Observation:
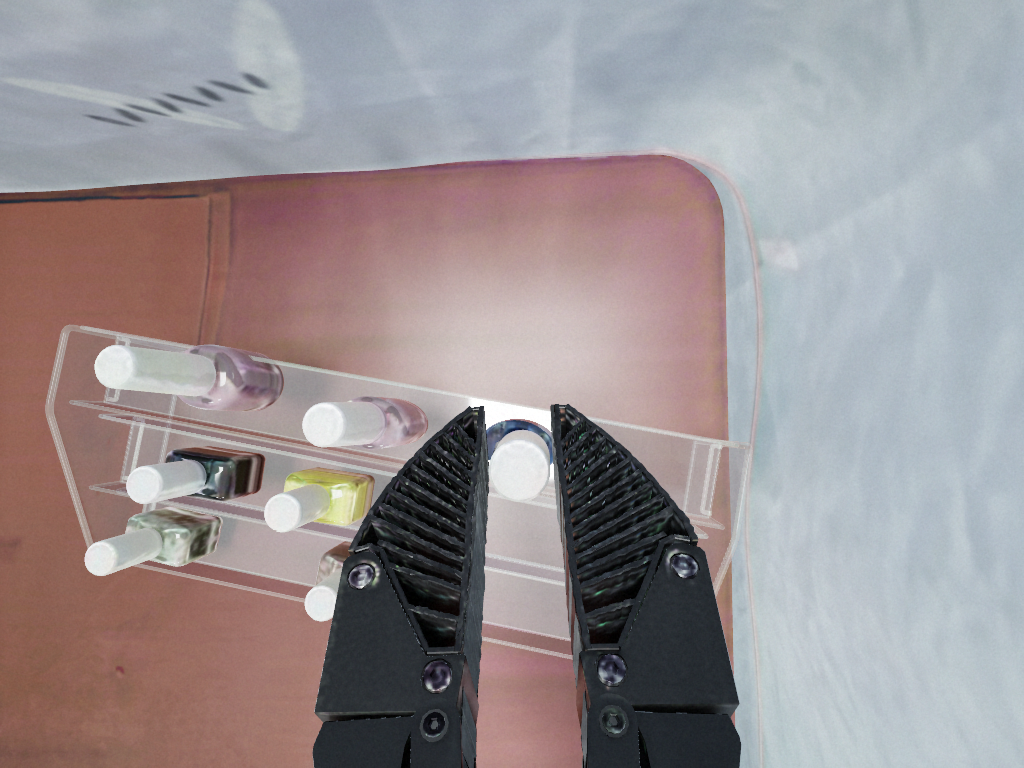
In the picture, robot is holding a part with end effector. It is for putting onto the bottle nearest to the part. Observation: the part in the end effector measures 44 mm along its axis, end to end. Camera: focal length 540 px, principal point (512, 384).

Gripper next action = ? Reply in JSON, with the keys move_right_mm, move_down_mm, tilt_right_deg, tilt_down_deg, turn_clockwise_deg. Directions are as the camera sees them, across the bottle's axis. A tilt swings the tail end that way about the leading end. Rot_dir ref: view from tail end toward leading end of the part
{"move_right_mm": -3.9, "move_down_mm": -0.1, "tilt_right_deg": -2, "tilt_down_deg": 0, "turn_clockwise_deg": 0}
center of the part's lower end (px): (522, 457)
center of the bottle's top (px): (511, 455)
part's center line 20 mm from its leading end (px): (521, 462)
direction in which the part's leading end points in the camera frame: [0.04, 0.06, 1.00]
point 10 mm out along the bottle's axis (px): (509, 458)

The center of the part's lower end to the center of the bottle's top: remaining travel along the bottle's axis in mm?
Hard to tell from nearly end-on: roughly 2 to 21 mm. A side view would help.
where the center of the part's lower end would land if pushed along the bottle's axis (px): (523, 455)
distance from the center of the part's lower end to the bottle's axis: 3.9 mm
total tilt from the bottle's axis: 1.6°
